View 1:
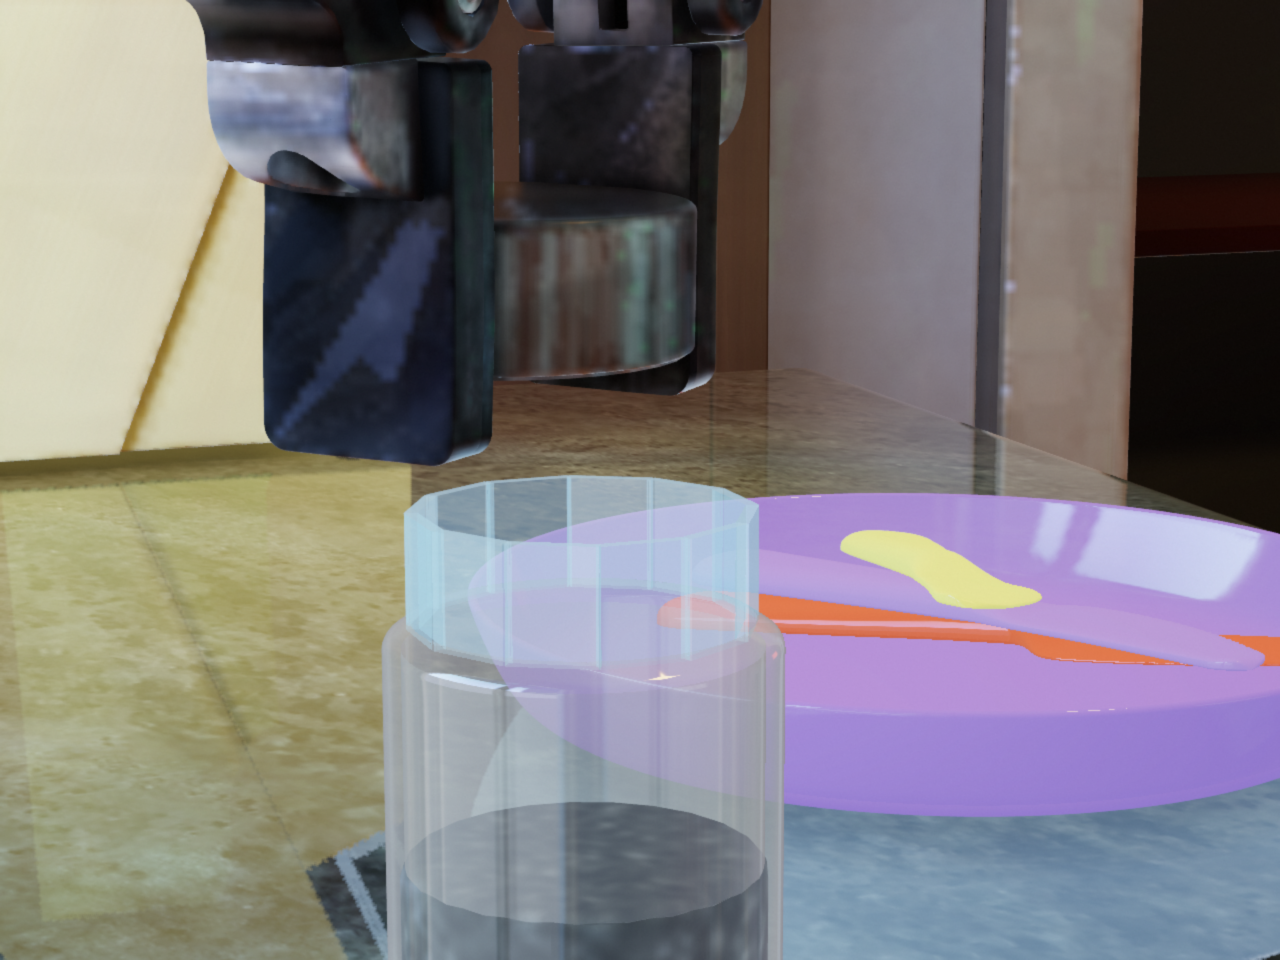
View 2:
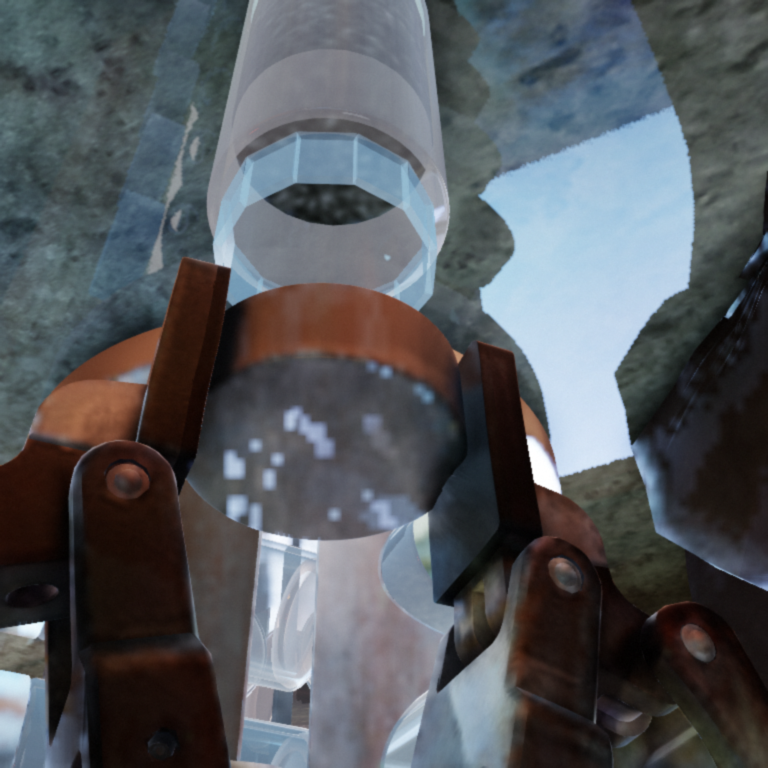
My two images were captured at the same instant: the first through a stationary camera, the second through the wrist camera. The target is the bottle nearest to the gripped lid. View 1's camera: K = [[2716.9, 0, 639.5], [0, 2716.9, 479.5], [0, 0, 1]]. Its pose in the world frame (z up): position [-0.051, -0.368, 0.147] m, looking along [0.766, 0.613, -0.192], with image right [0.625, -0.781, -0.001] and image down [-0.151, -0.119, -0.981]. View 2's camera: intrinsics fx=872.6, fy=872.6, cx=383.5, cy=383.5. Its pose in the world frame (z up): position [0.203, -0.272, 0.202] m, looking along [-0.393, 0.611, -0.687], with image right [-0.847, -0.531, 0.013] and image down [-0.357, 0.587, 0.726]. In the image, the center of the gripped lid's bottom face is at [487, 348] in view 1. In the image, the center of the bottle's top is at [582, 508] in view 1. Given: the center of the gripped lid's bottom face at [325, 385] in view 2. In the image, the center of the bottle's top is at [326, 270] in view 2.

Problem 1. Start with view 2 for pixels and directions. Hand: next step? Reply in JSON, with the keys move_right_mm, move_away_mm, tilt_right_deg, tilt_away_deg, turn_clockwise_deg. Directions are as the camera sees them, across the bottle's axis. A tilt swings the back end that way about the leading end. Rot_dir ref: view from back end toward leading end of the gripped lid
{"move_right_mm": -0.8, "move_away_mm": -9.8, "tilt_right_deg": 0, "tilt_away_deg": 1, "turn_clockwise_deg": 0}
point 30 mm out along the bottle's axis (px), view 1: [581, 220]
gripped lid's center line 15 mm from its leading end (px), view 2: [322, 458]
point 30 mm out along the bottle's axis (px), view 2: [319, 405]
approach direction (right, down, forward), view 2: [-0.01, -0.73, 0.69]
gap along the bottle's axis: 17 mm
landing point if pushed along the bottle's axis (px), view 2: [328, 314]
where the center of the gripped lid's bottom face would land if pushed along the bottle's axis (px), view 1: [489, 506]

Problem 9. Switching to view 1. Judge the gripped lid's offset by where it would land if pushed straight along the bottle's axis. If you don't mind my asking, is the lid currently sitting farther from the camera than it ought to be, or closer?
farther

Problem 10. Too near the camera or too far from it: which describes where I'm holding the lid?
Too far from it.
